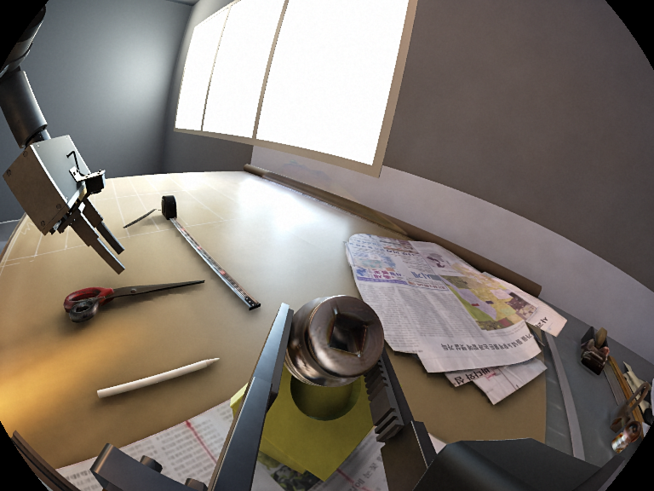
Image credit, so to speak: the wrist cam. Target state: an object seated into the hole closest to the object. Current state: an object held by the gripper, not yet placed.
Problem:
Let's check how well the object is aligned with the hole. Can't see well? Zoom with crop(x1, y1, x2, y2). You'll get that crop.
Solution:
crop(180, 220, 440, 480)
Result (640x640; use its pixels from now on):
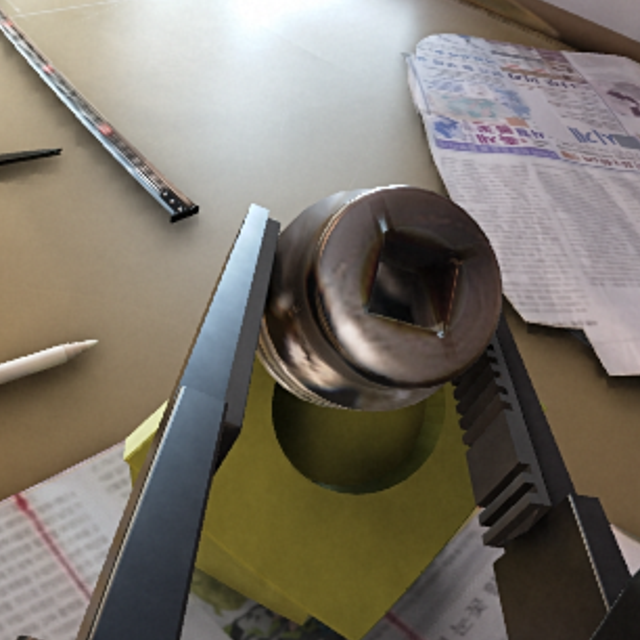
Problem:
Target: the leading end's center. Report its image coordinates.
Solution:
(342, 310)
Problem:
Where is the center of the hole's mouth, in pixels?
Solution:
(362, 407)
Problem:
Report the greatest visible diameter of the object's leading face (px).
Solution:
194 px
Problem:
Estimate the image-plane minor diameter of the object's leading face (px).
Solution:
184 px
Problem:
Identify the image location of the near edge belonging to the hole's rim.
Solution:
(271, 406)
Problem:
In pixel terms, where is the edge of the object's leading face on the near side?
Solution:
(243, 304)
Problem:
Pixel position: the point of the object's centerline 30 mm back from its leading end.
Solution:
(396, 291)
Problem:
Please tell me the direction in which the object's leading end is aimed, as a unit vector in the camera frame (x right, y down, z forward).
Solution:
[-0.34, 0.46, 0.82]
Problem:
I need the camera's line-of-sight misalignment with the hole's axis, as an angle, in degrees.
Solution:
20°
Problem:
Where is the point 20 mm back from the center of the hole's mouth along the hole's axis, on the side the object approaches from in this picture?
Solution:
(394, 413)
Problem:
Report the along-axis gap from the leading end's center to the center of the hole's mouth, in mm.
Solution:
18.8 mm
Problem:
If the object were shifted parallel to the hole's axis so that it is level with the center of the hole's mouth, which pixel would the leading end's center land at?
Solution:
(318, 316)
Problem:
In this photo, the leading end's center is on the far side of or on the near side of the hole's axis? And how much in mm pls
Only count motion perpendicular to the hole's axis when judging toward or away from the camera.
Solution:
near side, 11.6 mm
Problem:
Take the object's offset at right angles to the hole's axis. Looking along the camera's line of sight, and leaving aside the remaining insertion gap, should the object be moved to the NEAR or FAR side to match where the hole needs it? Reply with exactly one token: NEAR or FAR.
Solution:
FAR
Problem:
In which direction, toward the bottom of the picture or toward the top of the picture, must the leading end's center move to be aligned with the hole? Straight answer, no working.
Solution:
down
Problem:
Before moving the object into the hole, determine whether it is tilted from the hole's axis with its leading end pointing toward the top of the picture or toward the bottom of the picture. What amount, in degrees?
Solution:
down, 2°
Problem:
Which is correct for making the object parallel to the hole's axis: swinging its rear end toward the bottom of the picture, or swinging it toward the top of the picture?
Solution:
down
